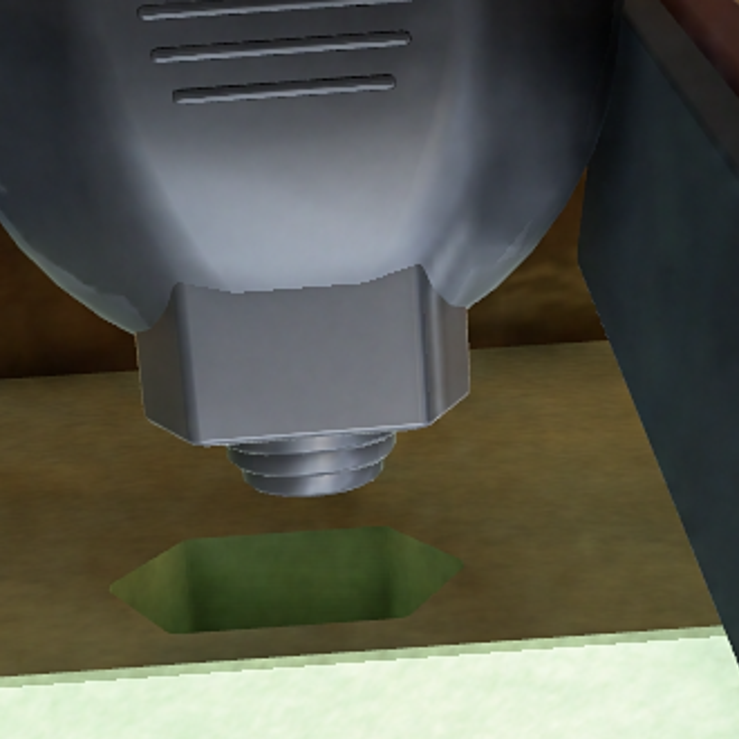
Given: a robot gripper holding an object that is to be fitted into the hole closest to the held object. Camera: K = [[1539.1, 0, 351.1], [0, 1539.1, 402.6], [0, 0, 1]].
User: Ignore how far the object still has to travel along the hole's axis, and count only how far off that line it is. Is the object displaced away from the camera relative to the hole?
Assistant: No

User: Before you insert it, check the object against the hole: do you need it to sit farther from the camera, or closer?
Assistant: Farther

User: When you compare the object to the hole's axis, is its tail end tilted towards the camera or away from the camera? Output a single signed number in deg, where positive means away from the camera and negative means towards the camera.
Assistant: -1

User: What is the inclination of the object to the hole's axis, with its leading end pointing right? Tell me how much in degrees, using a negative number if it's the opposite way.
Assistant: +1
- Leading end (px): (313, 475)
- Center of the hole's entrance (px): (287, 575)
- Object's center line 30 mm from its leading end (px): (278, 34)
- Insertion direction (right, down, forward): [0.05, 0.97, 0.24]
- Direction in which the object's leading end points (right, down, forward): [0.07, 0.96, 0.26]
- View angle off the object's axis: 72°
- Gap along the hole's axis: 0.0092 m
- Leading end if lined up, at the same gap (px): (279, 456)
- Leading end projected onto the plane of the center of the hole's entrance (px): (321, 600)
